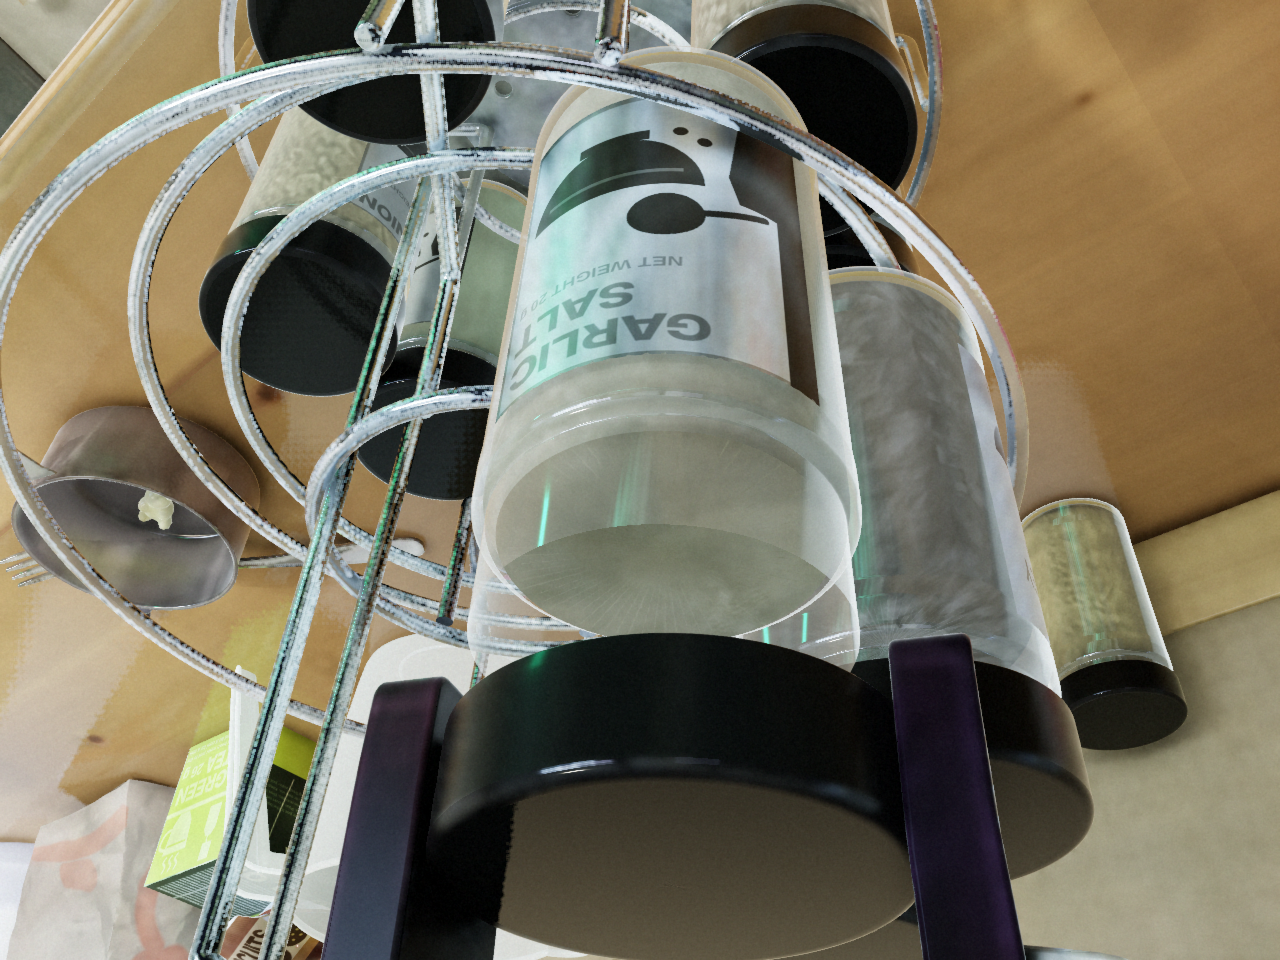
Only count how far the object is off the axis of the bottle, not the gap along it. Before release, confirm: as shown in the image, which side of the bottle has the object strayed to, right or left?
Right

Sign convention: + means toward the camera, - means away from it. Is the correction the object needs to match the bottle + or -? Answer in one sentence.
The correction is +.
